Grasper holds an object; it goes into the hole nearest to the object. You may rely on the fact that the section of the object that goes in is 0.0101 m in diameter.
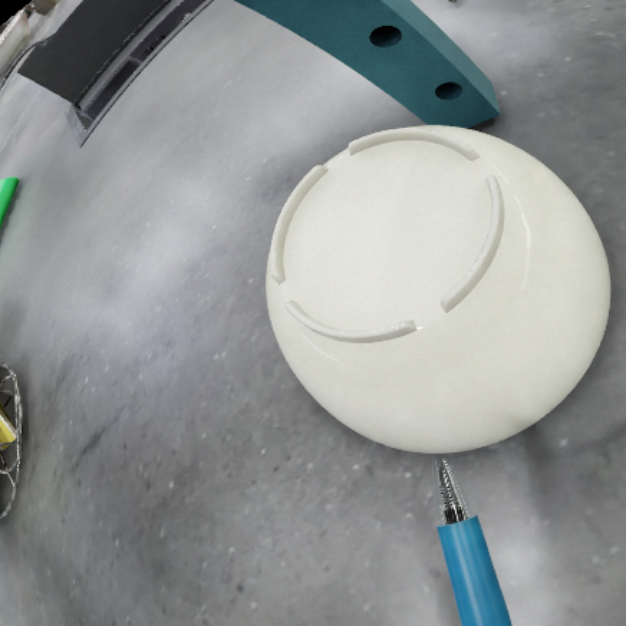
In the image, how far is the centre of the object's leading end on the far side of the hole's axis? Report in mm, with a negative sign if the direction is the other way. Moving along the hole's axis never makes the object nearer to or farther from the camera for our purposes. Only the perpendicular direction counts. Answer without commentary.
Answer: -2.9

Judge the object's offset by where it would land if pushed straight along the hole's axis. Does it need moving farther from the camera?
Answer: Yes.

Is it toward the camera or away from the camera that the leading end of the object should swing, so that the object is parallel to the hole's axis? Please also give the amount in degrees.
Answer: Away, 1 degree

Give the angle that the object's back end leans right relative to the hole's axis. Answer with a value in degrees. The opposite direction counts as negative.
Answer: 9

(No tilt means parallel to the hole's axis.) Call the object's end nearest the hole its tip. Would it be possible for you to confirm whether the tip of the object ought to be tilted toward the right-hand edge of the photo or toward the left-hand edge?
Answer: It ought to be tilted toward the right-hand edge.
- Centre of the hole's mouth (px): [385, 36]
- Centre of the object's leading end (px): [439, 459]
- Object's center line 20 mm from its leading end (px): [463, 542]
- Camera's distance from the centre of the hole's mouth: 19.3 cm
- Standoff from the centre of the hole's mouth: 150.4 mm
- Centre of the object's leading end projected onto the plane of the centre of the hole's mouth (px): [383, 30]
